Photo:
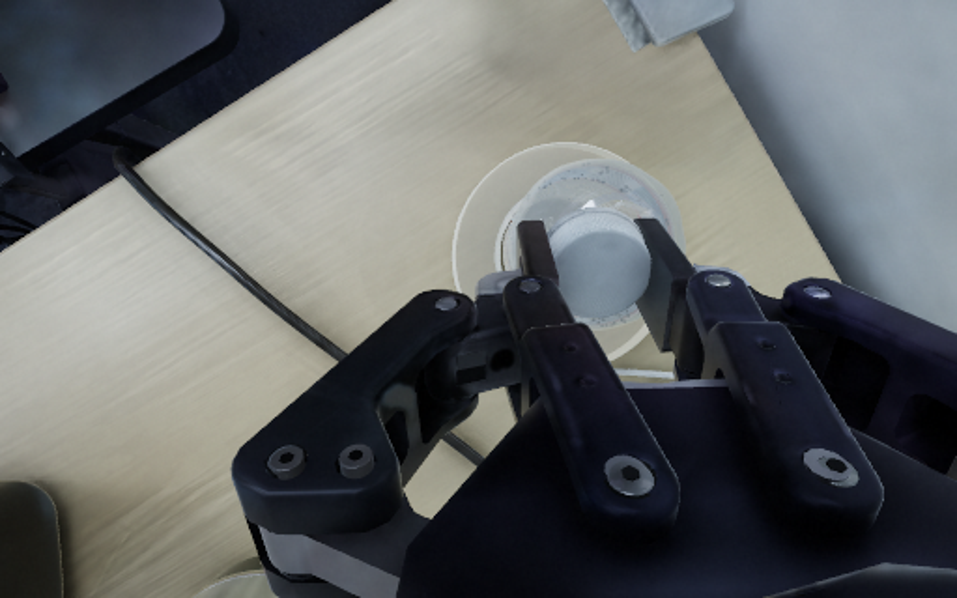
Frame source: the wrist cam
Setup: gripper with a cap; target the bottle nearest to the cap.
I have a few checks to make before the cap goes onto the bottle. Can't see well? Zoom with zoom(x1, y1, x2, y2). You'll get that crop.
zoom(430, 150, 730, 450)
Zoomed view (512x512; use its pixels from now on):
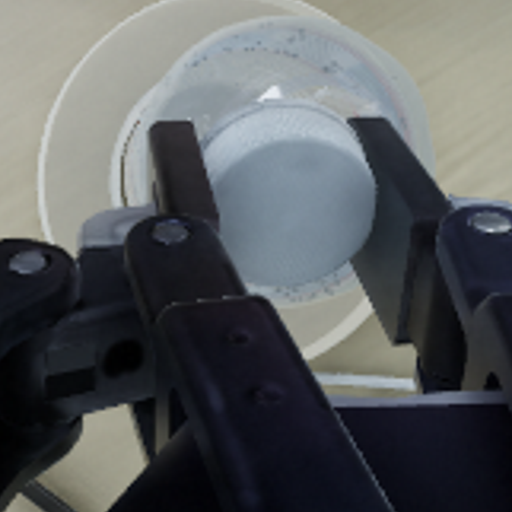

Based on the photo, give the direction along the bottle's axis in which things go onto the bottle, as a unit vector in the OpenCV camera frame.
[0.02, -0.06, 1.00]

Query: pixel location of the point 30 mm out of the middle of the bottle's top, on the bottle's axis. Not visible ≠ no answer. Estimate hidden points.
(379, 146)

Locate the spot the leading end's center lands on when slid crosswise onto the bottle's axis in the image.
(349, 151)

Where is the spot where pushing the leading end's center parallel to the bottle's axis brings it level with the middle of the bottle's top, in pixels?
(261, 180)

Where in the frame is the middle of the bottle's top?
(331, 154)

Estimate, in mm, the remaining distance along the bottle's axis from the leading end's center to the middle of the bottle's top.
Hard to tell from nearly end-on: probably 6 to 24 mm. A side view would settle it.

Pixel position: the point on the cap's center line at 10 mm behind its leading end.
(286, 209)

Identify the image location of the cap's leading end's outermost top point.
(284, 96)

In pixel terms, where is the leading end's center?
(274, 179)

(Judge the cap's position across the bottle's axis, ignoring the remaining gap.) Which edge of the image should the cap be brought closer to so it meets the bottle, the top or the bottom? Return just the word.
top

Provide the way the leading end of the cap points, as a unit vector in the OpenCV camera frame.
[-0.02, -0.53, 0.85]

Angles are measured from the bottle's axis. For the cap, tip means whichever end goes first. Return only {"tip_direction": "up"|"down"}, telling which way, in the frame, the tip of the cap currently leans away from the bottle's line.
{"tip_direction": "up"}

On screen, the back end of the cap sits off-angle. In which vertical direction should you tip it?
Up
